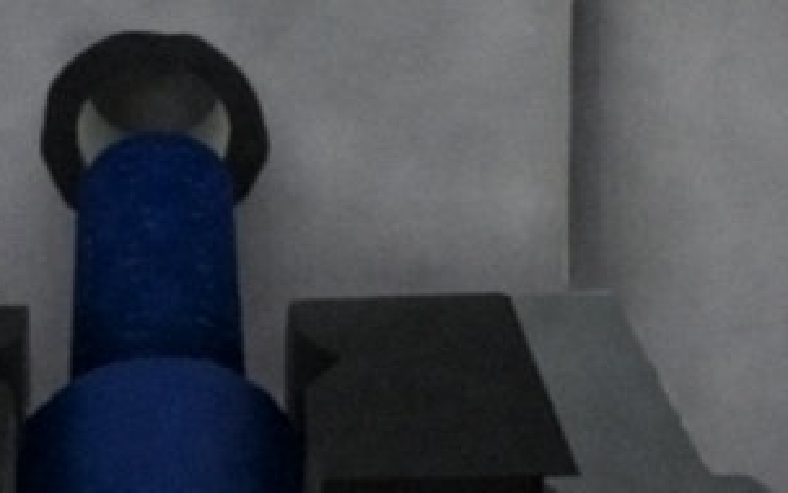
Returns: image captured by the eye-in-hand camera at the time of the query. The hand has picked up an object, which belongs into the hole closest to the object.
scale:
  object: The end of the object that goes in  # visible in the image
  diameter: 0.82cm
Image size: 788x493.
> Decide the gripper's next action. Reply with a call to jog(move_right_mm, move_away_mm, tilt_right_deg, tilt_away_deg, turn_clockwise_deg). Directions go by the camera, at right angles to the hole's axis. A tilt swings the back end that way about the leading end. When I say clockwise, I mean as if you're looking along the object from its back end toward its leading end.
jog(-0.2, 0.5, -1, -11, 0)
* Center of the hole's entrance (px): (153, 136)
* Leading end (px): (155, 189)
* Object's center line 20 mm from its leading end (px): (158, 471)
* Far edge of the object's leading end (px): (154, 254)
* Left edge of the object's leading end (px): (76, 190)
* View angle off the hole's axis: 23°
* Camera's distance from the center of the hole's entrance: 11.4 cm
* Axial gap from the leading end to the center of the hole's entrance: 8.1 mm
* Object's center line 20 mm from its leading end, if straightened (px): (152, 392)
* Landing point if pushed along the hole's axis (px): (156, 128)
